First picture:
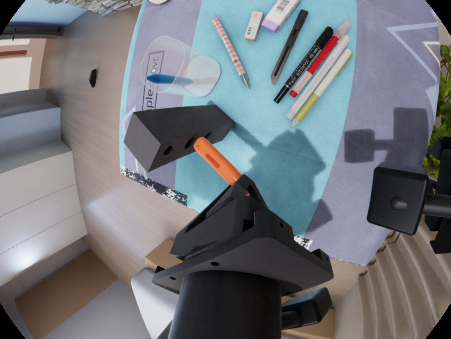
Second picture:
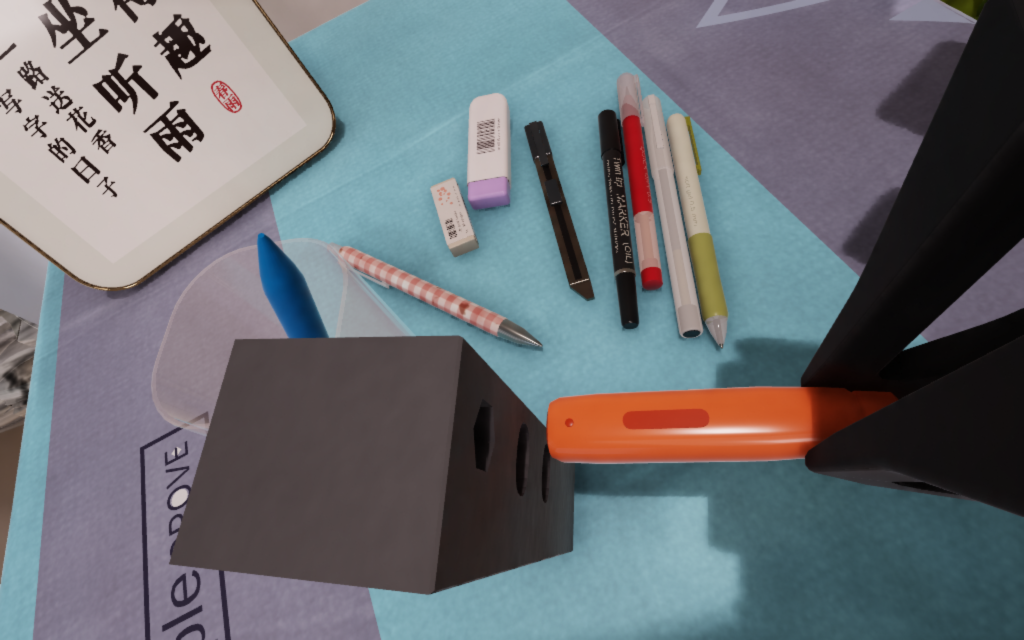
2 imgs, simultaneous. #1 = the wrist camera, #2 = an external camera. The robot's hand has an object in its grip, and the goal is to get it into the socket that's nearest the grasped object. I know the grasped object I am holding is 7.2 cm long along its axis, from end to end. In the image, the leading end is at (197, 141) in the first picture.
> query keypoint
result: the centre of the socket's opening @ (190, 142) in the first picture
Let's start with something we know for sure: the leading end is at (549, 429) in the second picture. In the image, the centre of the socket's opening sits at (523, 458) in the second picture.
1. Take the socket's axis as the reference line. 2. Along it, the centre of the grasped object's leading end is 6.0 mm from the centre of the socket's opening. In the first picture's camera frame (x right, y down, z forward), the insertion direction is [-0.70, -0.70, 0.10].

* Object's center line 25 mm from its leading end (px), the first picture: (214, 158)
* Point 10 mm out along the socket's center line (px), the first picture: (196, 149)
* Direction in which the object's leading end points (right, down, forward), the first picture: [-0.70, -0.69, 0.18]
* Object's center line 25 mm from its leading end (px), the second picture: (656, 426)
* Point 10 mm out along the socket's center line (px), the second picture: (564, 460)
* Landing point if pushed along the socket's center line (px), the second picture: (525, 429)
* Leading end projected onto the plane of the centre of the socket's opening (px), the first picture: (193, 137)
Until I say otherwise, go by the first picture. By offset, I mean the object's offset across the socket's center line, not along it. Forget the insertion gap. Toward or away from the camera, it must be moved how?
Away from the camera
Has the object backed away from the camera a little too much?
No
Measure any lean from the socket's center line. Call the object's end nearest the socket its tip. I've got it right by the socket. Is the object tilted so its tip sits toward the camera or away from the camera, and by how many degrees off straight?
Tip away from the camera, 5°
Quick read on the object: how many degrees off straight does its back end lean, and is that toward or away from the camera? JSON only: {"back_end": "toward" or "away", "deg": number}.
{"back_end": "toward", "deg": 5}
